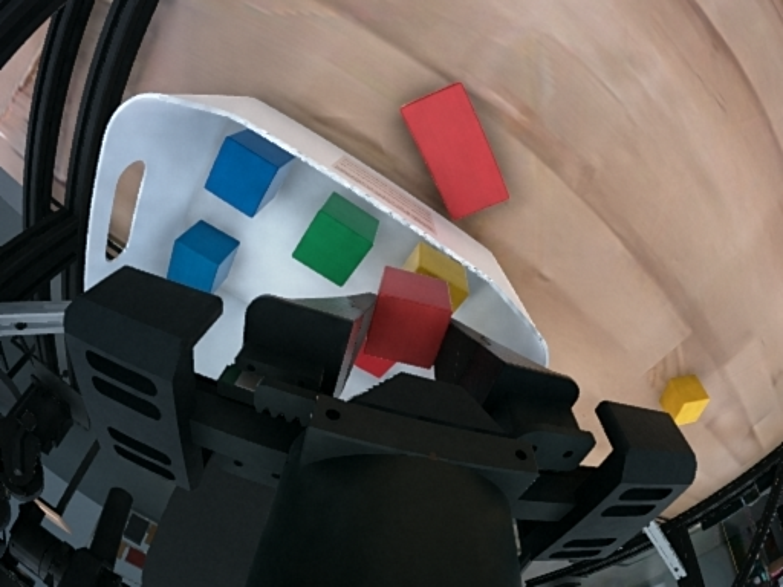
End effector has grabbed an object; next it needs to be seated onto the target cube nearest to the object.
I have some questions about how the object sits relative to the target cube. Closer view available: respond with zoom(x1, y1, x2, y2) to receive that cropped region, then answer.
zoom(280, 180, 490, 390)
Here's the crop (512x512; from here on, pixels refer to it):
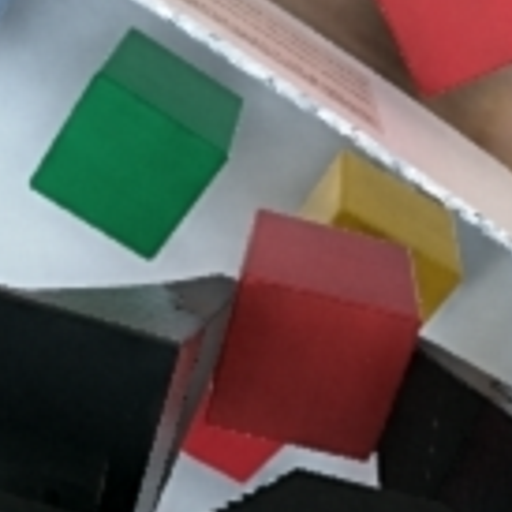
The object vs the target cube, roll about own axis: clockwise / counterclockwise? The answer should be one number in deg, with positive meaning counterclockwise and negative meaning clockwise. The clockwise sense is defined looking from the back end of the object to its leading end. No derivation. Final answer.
16
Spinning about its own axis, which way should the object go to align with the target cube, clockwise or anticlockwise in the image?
It should go clockwise.
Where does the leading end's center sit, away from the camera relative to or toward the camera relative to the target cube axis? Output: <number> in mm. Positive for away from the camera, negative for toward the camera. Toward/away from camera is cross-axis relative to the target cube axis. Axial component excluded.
-7
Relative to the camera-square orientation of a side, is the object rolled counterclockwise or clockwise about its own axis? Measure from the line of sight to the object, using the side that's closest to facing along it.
Clockwise
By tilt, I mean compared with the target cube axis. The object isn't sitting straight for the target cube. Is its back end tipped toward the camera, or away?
Toward
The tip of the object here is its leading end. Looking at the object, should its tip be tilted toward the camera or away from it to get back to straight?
toward
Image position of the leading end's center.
(313, 294)
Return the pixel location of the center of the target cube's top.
(363, 297)
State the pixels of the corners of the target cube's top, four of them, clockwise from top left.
(340, 207), (467, 279), (383, 377), (263, 315)
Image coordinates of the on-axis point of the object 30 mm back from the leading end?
(309, 376)
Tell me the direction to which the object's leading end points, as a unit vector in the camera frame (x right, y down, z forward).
[0.06, -0.44, 0.90]
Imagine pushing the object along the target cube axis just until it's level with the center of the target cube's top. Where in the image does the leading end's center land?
(315, 268)
